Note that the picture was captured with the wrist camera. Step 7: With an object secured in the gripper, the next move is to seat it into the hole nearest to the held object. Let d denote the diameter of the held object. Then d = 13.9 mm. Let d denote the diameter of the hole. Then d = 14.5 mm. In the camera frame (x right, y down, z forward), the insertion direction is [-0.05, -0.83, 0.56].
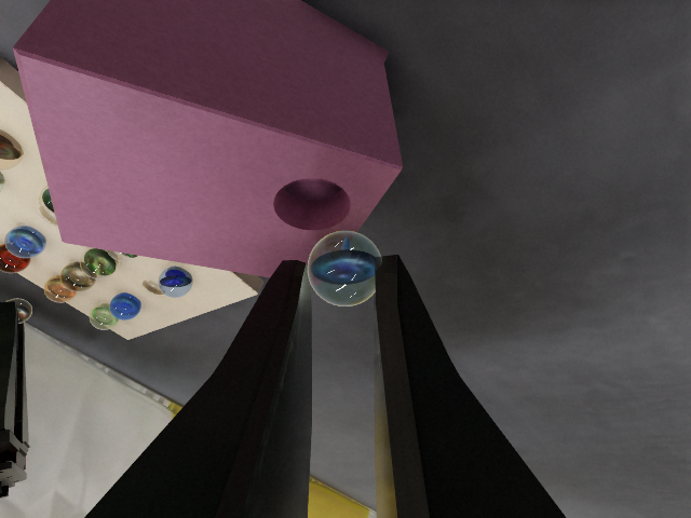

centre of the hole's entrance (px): [312, 206]
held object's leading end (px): [343, 237]
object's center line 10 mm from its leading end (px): [346, 283]
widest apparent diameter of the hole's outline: 77 px
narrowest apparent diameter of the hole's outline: 51 px
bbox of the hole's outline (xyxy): [273, 178, 350, 230]
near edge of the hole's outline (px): [310, 178]
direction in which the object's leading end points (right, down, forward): [-0.06, -0.85, 0.53]
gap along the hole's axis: 4.4 mm
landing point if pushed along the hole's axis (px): [342, 219]
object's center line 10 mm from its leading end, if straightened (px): [345, 282]

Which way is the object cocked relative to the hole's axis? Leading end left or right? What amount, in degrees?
left, 1°

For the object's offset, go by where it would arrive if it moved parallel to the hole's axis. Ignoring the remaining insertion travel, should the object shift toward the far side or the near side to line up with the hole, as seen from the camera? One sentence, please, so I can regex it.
It should shift toward the near side.

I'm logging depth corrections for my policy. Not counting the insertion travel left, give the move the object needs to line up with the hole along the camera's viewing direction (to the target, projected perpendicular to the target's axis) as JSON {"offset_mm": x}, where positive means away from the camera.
{"offset_mm": -4.2}
